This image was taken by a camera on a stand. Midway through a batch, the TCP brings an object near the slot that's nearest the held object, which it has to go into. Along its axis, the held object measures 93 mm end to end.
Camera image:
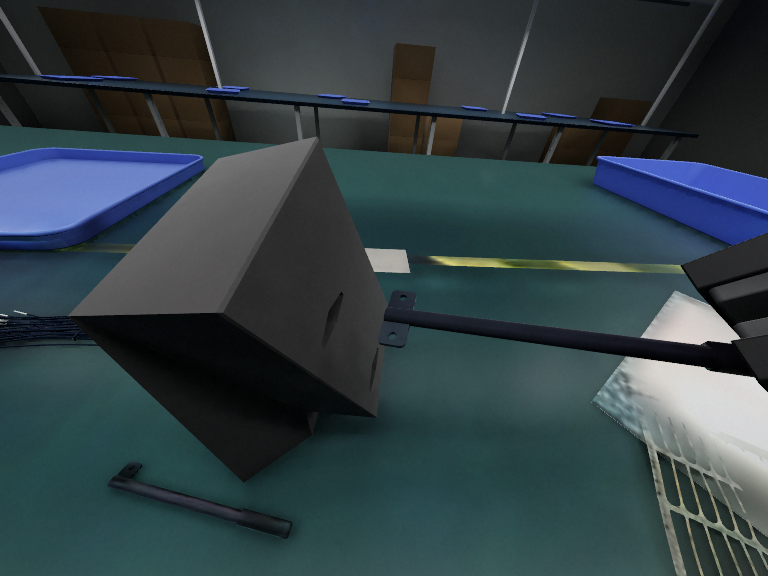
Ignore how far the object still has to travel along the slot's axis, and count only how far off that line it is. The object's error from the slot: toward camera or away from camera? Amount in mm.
Toward camera, 3.9 mm.
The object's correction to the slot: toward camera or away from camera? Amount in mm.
Away from camera, 3.9 mm.
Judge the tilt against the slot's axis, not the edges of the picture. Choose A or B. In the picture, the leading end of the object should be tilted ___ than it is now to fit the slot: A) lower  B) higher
A
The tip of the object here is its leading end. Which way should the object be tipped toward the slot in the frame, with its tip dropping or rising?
dropping
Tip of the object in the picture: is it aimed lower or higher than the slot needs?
higher
